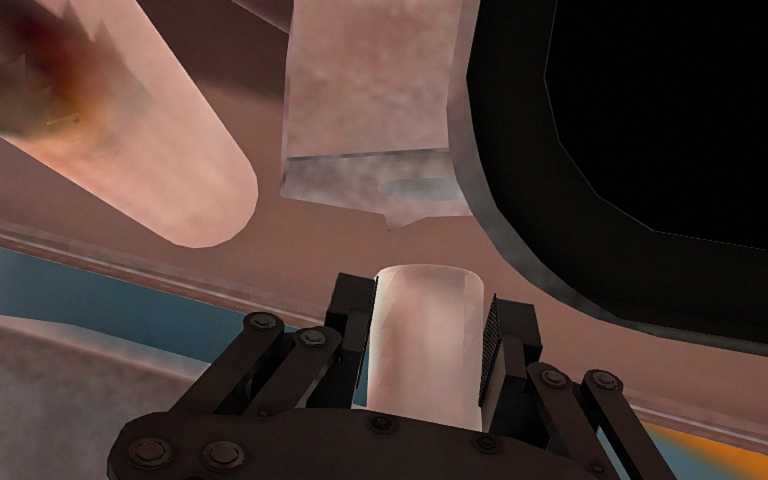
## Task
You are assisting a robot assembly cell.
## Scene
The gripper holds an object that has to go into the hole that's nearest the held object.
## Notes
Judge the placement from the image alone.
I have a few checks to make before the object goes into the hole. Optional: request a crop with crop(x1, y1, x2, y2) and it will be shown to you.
crop(280, 90, 670, 480)
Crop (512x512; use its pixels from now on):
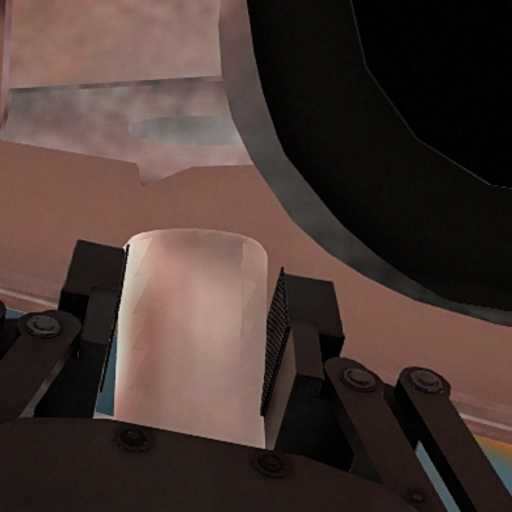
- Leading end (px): (194, 244)
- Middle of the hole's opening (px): (201, 131)
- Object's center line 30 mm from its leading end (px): (188, 428)
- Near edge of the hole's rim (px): (202, 115)
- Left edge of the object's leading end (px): (122, 241)
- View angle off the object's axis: 77 deg
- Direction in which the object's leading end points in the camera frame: [0.05, -0.96, 0.26]

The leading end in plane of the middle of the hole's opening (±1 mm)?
No
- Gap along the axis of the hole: 19.1 mm
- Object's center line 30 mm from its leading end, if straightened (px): (190, 428)
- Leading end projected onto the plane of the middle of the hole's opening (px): (197, 131)
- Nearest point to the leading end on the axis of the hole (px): (198, 244)

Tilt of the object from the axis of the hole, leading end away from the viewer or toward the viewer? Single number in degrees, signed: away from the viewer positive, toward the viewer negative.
7

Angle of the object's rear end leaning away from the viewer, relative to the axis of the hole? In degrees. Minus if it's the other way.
-7

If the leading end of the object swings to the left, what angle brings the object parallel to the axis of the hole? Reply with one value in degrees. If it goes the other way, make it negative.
1

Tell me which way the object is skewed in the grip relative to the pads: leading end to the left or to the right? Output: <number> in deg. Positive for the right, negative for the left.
-7
